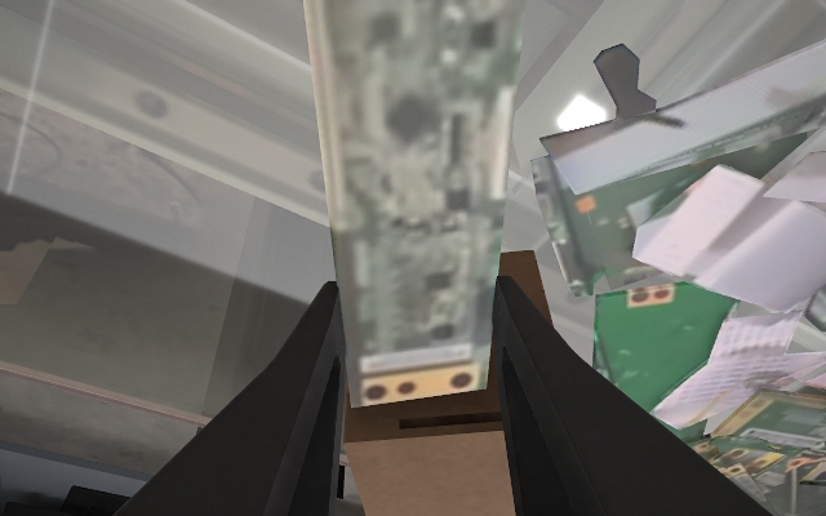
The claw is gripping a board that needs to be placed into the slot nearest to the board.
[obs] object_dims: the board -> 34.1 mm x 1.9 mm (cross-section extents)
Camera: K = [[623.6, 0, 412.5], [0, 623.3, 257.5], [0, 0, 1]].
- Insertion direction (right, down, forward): [0.09, 0.72, 0.68]
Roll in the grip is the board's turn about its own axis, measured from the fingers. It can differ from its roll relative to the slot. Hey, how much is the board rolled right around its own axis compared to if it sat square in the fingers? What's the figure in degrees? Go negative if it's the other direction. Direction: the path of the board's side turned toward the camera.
8
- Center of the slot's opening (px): [465, 419]
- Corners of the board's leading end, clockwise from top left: [350, 401], [484, 383], [486, 389], [351, 408]
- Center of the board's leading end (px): [419, 395]
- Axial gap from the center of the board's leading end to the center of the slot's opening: 12.3 mm
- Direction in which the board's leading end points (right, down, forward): [0.01, 0.77, 0.64]
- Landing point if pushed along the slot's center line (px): [422, 422]
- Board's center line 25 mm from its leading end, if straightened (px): [409, 331]
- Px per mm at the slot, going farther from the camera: 3.3
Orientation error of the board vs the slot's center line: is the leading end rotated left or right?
Left
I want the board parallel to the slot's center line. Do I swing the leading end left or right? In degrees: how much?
5° right
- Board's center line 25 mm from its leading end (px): [418, 325]
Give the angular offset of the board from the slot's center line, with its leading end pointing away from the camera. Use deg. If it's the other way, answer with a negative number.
-4
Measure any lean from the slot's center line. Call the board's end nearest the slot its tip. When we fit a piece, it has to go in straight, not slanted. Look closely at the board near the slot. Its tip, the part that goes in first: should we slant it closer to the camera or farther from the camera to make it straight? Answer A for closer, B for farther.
B
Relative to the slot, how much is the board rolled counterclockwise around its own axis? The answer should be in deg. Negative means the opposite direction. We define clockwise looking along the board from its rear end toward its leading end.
8
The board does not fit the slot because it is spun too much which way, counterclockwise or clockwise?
counterclockwise
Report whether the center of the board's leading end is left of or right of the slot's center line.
Left
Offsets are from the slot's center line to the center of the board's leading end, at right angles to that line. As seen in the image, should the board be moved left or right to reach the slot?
Right
